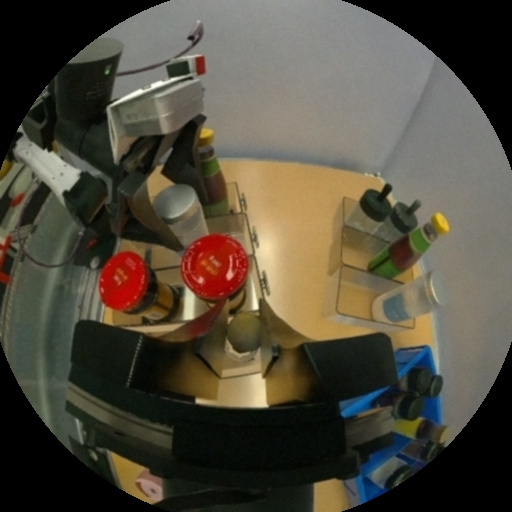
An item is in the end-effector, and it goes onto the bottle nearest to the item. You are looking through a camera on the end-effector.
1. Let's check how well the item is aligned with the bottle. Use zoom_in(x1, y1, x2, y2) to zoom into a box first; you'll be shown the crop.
zoom_in(190, 300, 290, 400)
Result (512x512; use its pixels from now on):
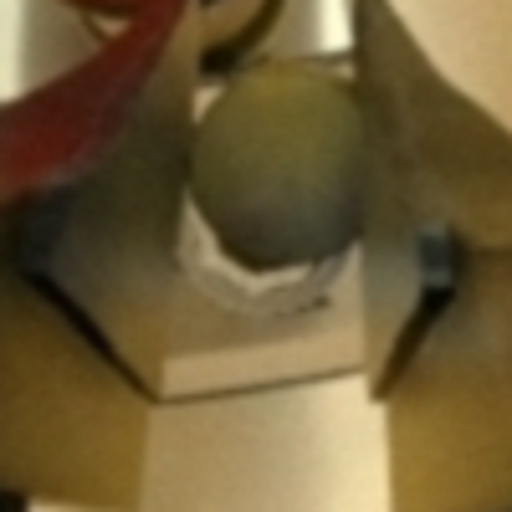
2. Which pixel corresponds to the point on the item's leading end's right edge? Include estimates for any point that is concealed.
(382, 147)
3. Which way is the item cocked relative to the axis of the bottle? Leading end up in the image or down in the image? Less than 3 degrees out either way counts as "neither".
up
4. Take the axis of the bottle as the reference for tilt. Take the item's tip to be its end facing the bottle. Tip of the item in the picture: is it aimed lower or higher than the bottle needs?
higher
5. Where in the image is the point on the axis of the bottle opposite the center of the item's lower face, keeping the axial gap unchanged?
(260, 226)
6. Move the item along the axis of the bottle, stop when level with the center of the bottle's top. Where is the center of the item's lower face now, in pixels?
(291, 150)
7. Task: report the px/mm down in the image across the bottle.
6.3
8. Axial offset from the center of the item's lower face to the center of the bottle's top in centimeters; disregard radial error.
Hard to tell from nearly end-on: about 0.00 to 1.50 cm. A side view would settle it.
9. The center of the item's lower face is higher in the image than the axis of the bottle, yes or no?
yes
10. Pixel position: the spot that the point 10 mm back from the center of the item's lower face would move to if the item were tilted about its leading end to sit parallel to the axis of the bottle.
(292, 141)
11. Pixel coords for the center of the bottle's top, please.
(261, 226)
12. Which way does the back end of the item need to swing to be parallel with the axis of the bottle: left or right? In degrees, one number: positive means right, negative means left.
2
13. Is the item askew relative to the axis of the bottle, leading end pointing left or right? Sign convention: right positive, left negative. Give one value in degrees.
2
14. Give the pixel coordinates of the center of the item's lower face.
(292, 146)
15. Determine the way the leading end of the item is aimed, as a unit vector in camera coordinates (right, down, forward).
[-0.02, 0.21, 0.98]
